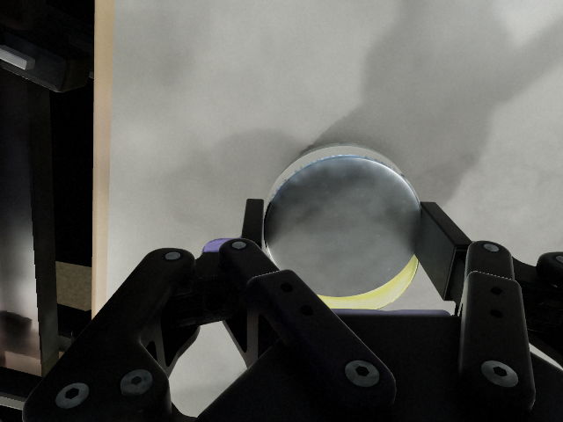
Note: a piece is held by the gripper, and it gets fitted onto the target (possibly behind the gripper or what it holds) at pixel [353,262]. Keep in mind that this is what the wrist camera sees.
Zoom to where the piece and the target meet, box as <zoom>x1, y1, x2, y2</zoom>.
<zoom>150, 10, 490, 350</zoom>
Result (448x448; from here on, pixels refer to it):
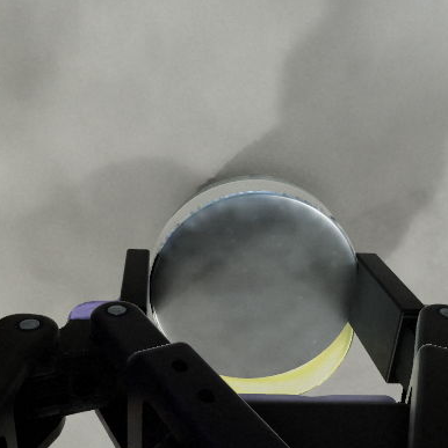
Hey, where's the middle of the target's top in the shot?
[268, 333]
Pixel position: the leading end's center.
[248, 275]
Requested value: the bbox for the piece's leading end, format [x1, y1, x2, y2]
[149, 179, 348, 358]
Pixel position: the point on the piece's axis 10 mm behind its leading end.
[252, 289]
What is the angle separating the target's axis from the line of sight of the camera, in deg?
33
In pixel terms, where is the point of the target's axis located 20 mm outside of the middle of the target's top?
[277, 367]
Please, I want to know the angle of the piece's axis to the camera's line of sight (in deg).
26
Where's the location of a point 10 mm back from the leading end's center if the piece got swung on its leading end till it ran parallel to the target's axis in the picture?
[252, 289]
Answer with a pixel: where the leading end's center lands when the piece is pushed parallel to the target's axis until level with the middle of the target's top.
[248, 274]
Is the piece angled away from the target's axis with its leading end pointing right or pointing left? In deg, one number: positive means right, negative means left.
-1
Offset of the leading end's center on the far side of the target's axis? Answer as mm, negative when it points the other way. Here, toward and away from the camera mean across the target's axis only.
-23.4
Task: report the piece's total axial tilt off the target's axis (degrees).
1
